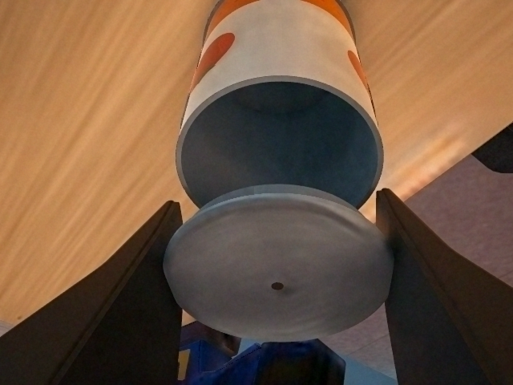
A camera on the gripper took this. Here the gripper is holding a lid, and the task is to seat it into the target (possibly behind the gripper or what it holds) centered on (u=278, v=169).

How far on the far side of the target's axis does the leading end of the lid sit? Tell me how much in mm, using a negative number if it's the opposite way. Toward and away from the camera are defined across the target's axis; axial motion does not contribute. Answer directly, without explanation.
12.4
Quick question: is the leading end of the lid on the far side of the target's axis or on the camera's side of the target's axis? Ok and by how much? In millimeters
Far side, 12.4 mm
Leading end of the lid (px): (278, 256)
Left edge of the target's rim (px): (181, 169)
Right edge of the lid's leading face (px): (376, 256)
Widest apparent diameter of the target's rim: 197 px
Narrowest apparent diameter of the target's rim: 153 px
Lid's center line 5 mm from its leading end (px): (277, 275)
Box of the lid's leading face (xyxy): [180, 182, 377, 310]
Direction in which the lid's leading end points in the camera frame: [0.04, -0.68, 0.73]
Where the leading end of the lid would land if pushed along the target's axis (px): (278, 210)
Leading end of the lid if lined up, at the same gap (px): (278, 214)
